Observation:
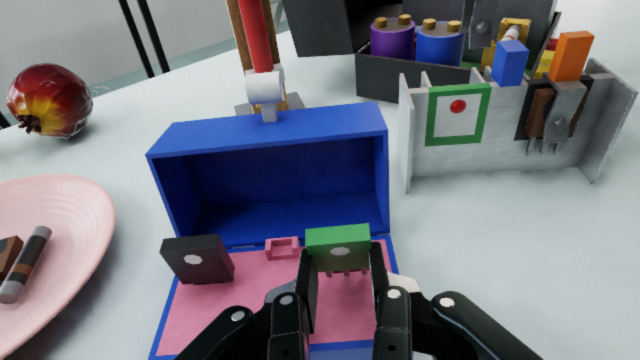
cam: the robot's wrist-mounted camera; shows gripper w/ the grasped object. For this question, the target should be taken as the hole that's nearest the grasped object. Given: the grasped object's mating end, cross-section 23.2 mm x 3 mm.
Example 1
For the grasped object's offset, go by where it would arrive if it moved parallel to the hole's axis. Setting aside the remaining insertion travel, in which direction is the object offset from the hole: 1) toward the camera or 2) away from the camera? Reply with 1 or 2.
1
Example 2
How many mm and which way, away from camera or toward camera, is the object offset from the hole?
5 mm toward the camera.
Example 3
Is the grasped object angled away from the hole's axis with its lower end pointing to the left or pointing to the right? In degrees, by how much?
right, 3°
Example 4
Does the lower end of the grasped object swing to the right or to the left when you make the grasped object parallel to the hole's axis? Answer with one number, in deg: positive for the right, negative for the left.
-3
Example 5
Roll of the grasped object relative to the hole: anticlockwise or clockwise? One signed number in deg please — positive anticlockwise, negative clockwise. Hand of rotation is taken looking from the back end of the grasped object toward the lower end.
-2
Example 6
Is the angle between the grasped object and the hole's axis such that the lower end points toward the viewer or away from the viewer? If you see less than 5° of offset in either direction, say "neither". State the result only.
away
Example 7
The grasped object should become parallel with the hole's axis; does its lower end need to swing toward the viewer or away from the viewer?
toward
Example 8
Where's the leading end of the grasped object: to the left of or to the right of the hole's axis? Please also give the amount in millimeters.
left, 4 mm
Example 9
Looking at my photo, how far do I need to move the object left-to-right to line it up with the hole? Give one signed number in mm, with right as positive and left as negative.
+4 mm
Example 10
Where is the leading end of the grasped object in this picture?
[347, 275]
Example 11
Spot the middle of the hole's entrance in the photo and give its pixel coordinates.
[353, 269]
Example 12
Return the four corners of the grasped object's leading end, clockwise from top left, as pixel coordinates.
[328, 275], [366, 272], [366, 275], [328, 278]
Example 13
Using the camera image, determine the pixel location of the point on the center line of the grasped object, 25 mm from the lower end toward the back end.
[343, 258]
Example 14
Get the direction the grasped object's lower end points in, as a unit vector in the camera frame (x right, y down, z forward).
[0.15, 0.56, 0.82]
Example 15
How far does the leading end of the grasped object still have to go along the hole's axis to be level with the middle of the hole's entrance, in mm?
1 mm
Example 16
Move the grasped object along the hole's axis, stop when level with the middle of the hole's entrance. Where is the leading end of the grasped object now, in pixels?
[347, 277]
